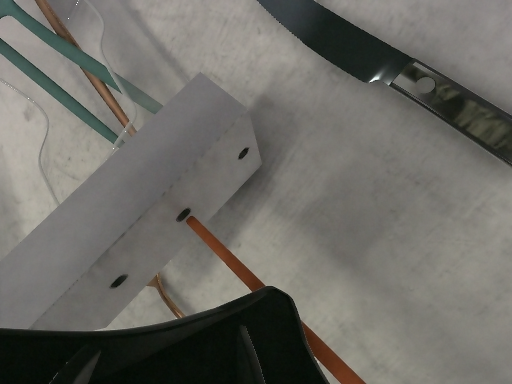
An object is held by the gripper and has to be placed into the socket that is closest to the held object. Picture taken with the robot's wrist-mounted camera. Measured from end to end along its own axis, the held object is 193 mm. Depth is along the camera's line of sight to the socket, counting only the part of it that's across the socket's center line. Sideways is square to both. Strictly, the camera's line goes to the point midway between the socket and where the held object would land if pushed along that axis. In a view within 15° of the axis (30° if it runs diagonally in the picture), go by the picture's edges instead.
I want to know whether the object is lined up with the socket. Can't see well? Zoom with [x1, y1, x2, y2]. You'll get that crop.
[150, 180, 250, 280]
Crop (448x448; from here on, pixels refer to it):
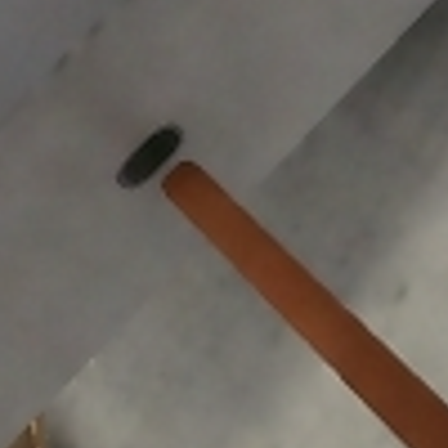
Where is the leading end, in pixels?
(175, 173)
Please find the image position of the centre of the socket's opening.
(151, 156)
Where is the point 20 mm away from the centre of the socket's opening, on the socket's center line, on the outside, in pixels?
(281, 286)
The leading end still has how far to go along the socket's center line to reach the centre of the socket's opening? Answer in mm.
2.3 mm
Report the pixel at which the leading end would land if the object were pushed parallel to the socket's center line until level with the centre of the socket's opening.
(161, 159)
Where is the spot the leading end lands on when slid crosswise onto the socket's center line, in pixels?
(165, 171)
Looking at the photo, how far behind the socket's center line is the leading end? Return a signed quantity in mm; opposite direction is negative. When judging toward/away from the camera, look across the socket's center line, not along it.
2.6
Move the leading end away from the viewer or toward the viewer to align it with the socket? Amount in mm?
Toward, 2.6 mm
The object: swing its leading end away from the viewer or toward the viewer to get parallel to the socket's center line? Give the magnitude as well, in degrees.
Toward, 1°
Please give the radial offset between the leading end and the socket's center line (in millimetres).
2.6 mm
